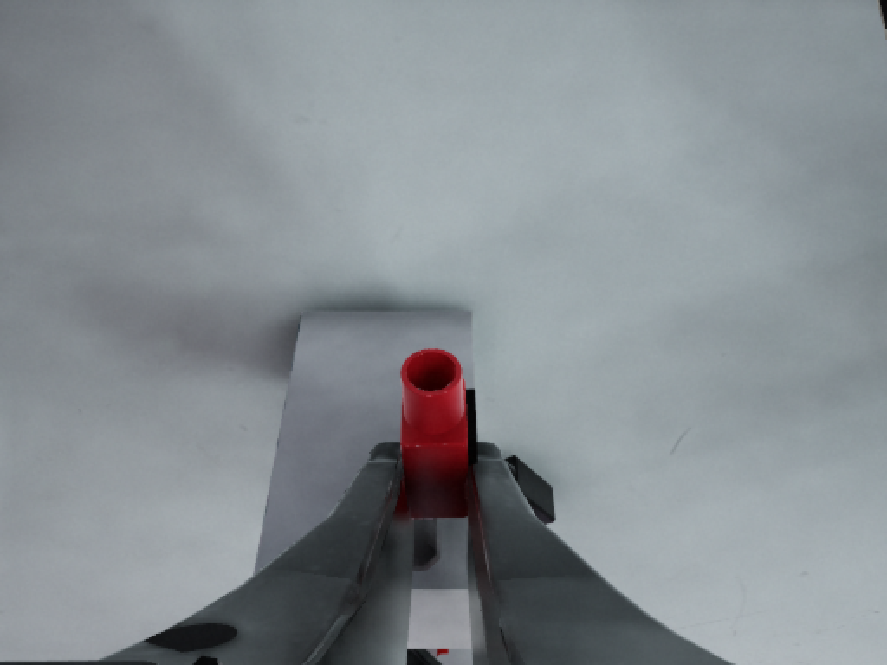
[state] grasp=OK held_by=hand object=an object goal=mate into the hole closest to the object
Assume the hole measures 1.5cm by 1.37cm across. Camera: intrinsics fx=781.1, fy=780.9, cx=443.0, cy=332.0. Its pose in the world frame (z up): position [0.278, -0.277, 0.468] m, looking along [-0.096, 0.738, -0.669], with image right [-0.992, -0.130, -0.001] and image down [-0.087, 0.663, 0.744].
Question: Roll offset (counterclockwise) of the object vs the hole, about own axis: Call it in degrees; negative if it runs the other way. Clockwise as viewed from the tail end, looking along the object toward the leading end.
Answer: 1
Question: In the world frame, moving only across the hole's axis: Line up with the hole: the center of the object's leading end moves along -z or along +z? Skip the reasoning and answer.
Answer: -z
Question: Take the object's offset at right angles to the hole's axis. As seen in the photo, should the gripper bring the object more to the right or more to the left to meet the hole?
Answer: It should bring it more to the left.
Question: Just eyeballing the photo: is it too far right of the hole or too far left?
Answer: It's too far right.
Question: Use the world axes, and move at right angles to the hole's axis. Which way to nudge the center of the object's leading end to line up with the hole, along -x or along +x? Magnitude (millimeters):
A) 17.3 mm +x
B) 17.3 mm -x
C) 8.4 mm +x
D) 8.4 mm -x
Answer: C
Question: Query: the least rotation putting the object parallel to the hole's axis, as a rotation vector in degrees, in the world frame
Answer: [1, 0, -1]
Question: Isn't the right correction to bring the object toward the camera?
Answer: No
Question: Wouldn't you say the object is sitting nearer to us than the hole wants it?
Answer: Yes
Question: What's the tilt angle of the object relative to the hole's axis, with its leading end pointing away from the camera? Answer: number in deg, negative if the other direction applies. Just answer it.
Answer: 1
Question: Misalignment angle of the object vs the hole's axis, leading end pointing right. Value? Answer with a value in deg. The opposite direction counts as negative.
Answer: 1
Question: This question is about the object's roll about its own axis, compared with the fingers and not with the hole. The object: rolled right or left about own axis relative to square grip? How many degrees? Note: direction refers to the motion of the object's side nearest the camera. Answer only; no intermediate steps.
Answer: Right, 1°
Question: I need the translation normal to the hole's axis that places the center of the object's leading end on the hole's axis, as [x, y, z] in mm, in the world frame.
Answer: [8.4, 1.2, -1.3]
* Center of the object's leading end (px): (442, 484)
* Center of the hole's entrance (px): (402, 530)
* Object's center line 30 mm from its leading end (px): (437, 383)
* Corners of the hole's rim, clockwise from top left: (371, 497), (436, 497), (435, 566), (365, 565)
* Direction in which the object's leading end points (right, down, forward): [0.03, 0.66, 0.75]
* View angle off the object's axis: 30°
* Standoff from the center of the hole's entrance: 19.9 mm
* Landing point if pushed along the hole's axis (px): (444, 536)
